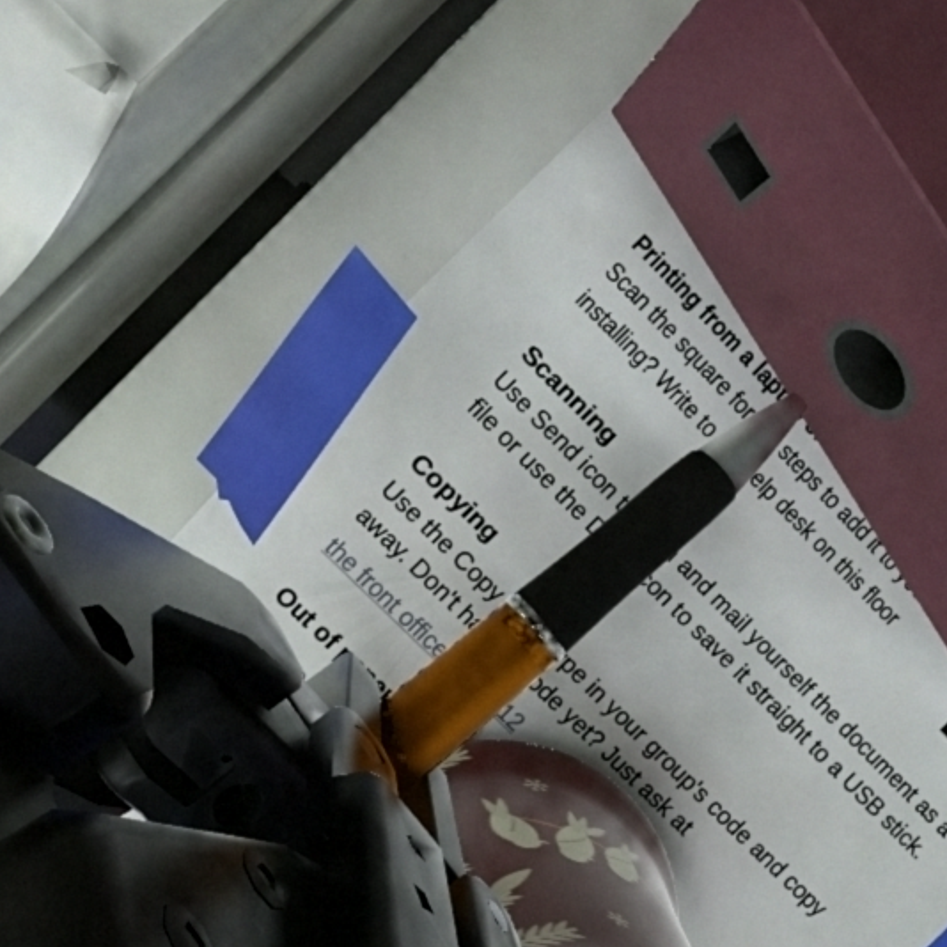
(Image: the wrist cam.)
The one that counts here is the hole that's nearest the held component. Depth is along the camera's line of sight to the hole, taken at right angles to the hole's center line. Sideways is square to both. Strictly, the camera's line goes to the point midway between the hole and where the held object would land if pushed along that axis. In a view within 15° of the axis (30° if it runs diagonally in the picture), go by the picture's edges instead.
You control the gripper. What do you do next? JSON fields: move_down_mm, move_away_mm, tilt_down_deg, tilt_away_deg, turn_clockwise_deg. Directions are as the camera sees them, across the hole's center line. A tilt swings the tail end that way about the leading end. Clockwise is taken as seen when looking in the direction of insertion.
{"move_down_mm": 2.0, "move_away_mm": 0.5, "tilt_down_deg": -6, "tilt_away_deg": -12, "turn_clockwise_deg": 0}
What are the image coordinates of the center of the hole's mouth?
(868, 369)
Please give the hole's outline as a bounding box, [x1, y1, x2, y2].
[833, 329, 905, 410]
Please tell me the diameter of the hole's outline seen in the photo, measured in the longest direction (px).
93 px
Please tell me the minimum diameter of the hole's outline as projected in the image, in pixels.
56 px
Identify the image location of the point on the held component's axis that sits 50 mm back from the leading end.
(561, 604)
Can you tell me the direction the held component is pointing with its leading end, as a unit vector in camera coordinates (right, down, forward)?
[0.77, -0.62, 0.18]
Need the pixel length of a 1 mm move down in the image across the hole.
6.2
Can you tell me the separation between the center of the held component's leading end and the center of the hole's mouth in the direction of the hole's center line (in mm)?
15 mm
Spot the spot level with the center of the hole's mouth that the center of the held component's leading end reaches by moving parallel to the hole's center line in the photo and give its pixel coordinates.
(862, 358)
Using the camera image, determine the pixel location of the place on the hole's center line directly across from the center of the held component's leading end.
(805, 412)
